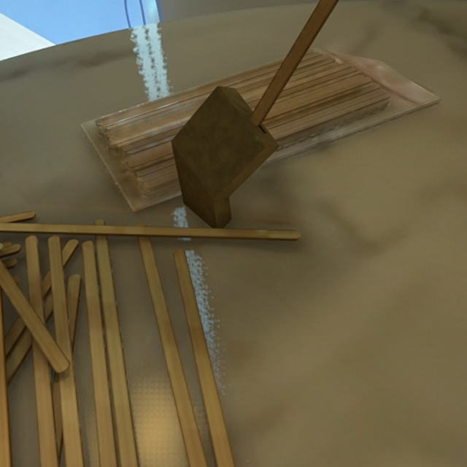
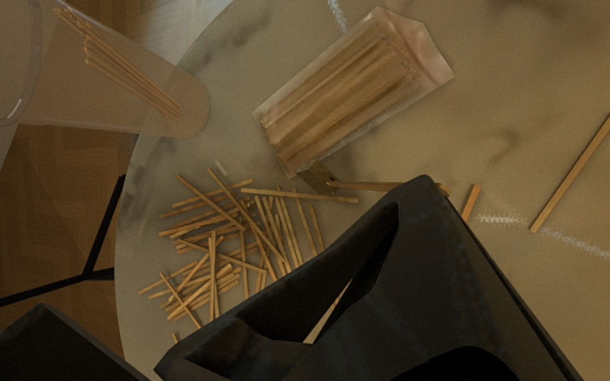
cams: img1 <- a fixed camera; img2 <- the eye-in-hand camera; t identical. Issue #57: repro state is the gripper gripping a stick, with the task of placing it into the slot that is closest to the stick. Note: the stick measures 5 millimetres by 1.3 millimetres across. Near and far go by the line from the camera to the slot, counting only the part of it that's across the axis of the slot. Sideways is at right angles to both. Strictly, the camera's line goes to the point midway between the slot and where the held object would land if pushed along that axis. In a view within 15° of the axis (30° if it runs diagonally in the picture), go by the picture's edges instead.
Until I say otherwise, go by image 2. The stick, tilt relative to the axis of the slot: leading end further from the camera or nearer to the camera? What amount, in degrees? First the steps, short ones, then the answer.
If it were straight, the stick would be seen about 27° from end-on
It's seen about 14° from end-on
Its rear end leans 27 - 14 = 13° nearer to the camera, so its leading end points further from the camera
Answer: 13° further
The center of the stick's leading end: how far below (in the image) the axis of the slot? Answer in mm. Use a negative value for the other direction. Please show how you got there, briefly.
Leading end at (328, 183), slot at (332, 179)
Gap along the axis ≈ 1.1 mm
Pushed straight in, it lands at (327, 183)
Its miss has a component of 3.7 px toward the bottom of the picture
Scale that way ≈ 1.22 px/mm
Offset = 3.7 / 1.22 = 3.0 mm
Answer: 3.0
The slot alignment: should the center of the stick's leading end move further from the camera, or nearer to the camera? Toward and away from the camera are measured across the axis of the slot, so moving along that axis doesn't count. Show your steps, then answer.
Image 2: leading end at (328, 183), slot at (332, 179)
Image 1: leading end at (253, 123), slot at (261, 127)
Let g be the gap along the axis, d the offset away from image 2's camera, and s the offset downward in image 2
s ≈ 3.0 mm
In image 2 it looks -3.9 mm out along the axis: 0.47 g + 0.88 d - 0.01 s = -3.9
In image 1 it looks -0.7 mm out along the axis: 0.93 g + 0.16 d - 0.32 s = -0.7
Solving: g = 1.1 mm, d = -5.0 mm
Answer: Further
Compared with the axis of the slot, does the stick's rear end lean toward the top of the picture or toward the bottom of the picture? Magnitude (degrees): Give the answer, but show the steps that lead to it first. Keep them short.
Leading end at (328, 183)
50 mm back along its center line: (348, 184)
If it were straight, that would be at (364, 179)
The difference has a component of 3.0 px toward the bottom of the picture
At about 1.63 px/mm, that's 3.0 / 1.63 = 1.8 mm
Its rear end leans asin(1.8 / 50) = 2° that way, so its leading end points toward the top of the picture
Answer: 2° down
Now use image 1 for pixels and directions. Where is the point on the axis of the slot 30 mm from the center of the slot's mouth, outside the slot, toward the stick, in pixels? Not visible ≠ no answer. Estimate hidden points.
(317, 68)
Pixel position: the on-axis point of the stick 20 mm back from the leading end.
(281, 79)
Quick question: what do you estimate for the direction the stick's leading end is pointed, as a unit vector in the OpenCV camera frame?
[-0.45, 0.63, 0.63]
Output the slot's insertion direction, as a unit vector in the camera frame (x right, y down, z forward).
[-0.63, 0.58, 0.52]
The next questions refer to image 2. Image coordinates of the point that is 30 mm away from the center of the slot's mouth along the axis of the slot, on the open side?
(352, 176)
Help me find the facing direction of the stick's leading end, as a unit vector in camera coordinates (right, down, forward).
[-0.16, -0.04, 0.99]
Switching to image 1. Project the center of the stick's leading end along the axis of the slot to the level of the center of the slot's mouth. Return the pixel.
(251, 125)
